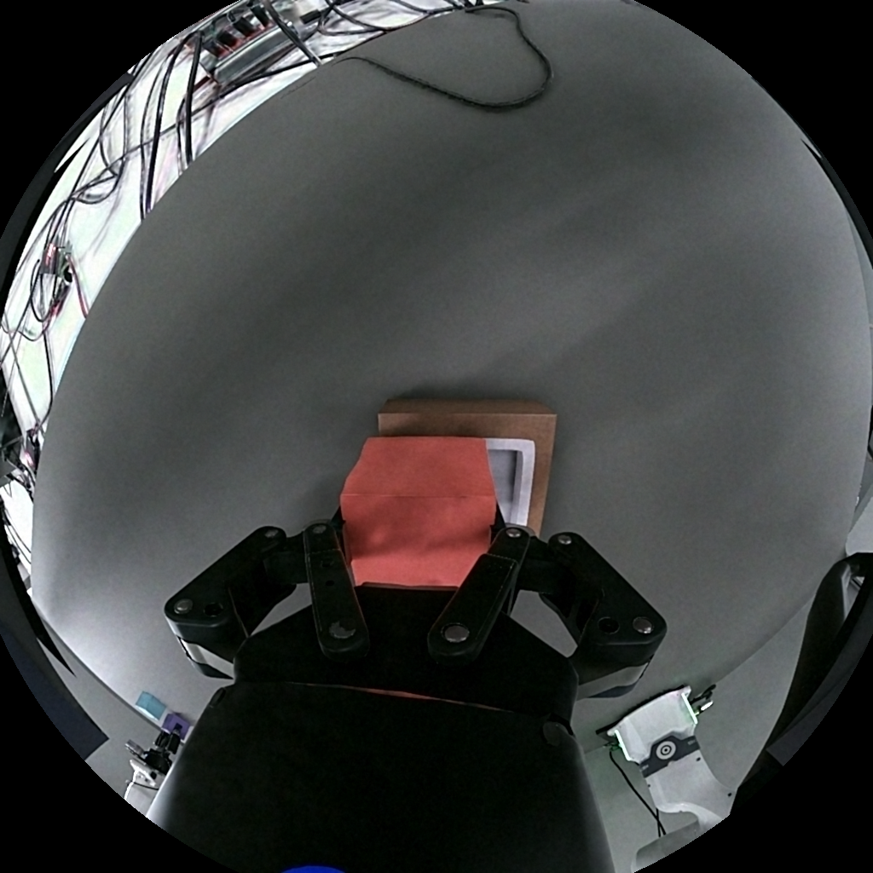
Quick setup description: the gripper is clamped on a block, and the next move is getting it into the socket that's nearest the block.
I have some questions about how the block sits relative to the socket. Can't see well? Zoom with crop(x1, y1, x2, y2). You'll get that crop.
crop(310, 280, 650, 620)
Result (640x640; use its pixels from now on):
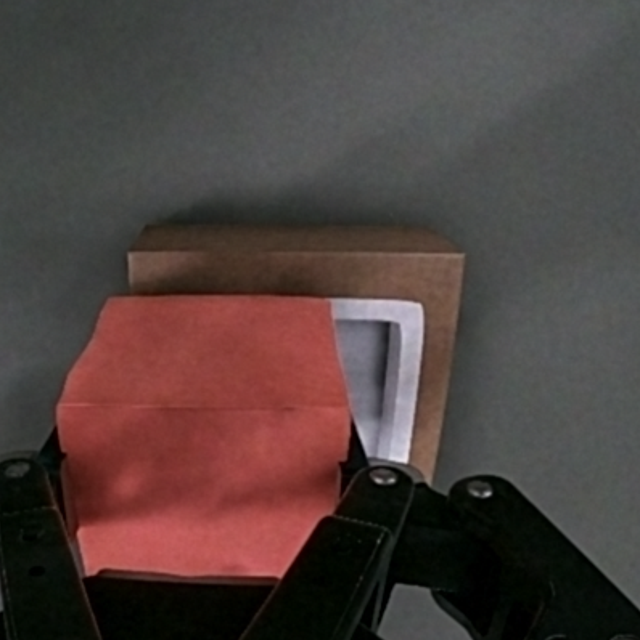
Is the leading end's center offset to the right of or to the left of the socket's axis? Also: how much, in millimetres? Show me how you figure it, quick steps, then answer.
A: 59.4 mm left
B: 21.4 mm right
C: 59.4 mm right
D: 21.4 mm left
Leading end at [221, 389], socket at [293, 410]
Gap along the axis ≈ 5.8 mm
Pushed straight in, it lands at [222, 380]
Its miss has a component of 69.0 px to the left
Scale that way ≈ 3.23 px/mm
Offset = 69.0 / 3.23 = 21.4 mm
So: D
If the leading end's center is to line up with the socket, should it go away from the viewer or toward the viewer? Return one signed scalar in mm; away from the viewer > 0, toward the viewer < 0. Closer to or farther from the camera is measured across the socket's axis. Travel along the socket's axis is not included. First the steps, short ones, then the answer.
Leading end at [221, 389], socket at [293, 410]
Gap along the axis ≈ 5.8 mm
Pushed straight in, it lands at [222, 380]
Its miss has a component of 34.6 px toward the viewer
Scale that way ≈ 2.83 px/mm
Offset = 34.6 / 2.83 = 12.2 mm
So: 12.2
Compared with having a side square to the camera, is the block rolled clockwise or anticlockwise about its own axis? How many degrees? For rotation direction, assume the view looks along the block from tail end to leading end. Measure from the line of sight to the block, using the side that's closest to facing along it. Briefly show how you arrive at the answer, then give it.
Across its leading end, its midline runs from [113, 387] to [330, 389]
Square to the camera, that would run from [113, 380] to [330, 396]
So it's rolled about 4° anticlockwise
So: anticlockwise, 4°
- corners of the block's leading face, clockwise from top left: [105, 293], [337, 295], [323, 470], [122, 467]
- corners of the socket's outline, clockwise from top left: [184, 318], [405, 318], [384, 486], [190, 489]
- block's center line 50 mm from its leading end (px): [214, 496]
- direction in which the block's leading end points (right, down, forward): [0.01, -0.36, 0.93]
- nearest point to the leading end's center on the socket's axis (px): [294, 419]
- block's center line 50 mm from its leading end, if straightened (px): [217, 489]
